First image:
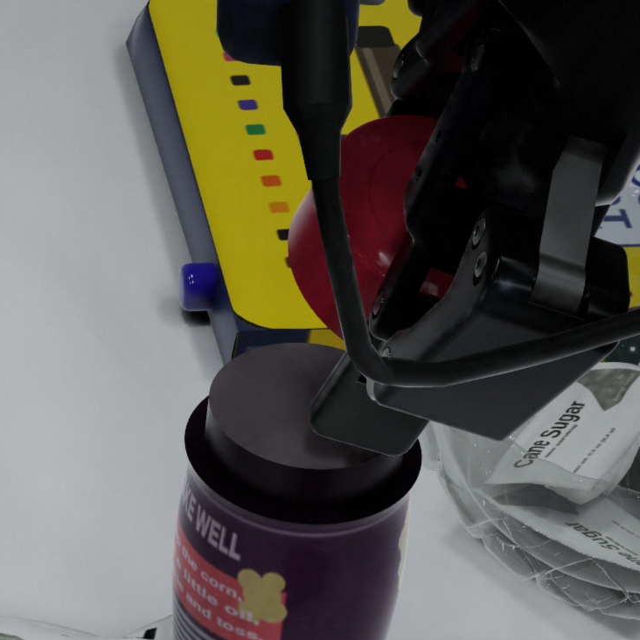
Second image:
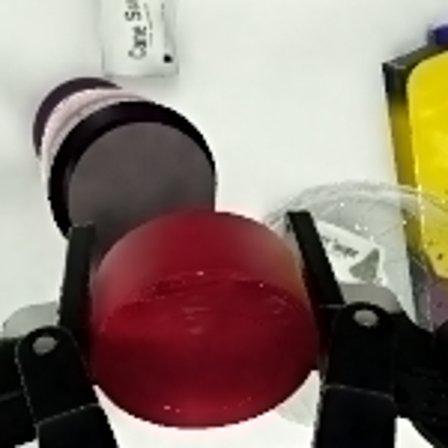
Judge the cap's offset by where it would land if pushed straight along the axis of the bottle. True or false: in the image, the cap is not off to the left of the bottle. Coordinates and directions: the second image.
True
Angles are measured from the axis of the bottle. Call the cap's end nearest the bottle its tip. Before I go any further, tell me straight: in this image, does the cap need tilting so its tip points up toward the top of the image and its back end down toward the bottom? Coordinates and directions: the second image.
No
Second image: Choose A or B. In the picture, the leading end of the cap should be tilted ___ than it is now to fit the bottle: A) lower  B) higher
A
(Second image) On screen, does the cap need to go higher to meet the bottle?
Yes
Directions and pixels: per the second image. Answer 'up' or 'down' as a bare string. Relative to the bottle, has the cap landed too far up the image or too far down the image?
down
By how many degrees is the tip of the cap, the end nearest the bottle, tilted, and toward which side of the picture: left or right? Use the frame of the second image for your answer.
12° to the right
